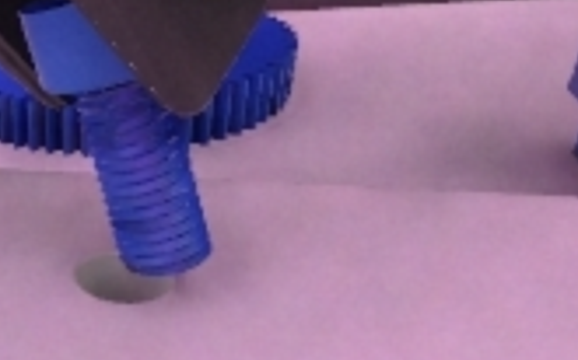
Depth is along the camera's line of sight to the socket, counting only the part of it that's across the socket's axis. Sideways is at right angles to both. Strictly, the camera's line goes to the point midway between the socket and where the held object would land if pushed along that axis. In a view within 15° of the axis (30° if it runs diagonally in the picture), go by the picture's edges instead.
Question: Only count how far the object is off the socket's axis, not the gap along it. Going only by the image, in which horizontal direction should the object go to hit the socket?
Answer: Leftward
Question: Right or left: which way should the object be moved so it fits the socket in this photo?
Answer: left
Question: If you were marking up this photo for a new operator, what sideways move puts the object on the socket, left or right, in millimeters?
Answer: Left, 4 mm
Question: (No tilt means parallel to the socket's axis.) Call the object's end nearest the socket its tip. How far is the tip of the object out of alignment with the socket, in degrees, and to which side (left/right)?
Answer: 16 degrees, right
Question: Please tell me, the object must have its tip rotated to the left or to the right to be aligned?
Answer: To the left.
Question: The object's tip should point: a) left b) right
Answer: a
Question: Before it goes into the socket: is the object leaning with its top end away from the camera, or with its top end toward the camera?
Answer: away
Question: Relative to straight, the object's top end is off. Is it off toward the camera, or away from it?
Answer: away
